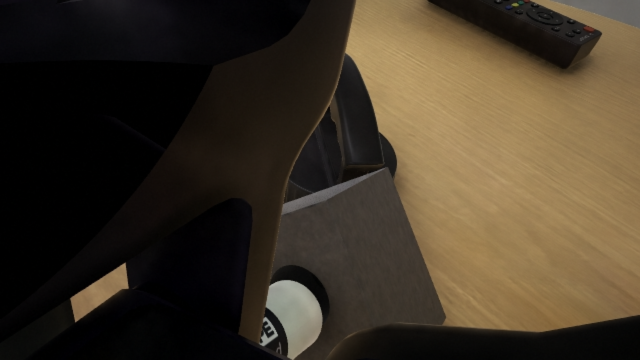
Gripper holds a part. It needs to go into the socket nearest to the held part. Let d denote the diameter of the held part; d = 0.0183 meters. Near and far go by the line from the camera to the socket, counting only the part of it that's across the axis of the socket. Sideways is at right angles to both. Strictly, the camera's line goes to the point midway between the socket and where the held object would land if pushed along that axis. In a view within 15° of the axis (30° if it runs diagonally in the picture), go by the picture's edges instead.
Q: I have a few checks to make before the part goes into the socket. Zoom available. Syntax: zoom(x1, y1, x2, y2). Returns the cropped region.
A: zoom(240, 230, 370, 360)
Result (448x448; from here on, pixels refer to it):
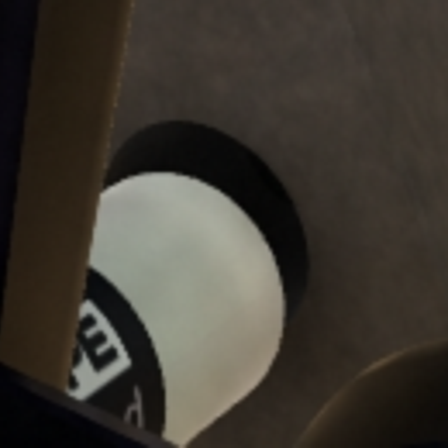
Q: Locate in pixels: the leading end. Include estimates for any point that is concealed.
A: [177, 289]
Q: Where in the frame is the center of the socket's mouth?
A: [201, 235]
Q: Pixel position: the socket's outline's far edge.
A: [135, 292]
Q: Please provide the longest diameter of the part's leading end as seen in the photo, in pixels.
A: 247 px
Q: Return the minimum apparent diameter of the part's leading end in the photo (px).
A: 201 px
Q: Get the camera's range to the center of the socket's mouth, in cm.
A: 13.1 cm
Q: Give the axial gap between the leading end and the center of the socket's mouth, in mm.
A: 7 mm
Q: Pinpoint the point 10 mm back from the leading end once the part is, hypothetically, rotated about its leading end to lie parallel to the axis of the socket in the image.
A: [100, 355]
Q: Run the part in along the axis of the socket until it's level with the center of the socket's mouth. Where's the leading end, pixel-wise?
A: [224, 249]
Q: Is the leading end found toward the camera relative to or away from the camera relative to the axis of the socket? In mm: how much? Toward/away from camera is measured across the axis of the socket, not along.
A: Toward, 1 mm
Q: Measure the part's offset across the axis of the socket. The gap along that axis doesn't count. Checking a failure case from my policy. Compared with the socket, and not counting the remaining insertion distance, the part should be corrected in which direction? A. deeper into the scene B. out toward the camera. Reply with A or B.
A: A
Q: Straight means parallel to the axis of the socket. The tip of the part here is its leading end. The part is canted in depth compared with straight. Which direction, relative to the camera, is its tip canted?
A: Away from the camera
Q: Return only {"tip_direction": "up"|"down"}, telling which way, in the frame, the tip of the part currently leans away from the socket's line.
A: {"tip_direction": "down"}
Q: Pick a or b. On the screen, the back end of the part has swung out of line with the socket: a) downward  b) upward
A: b
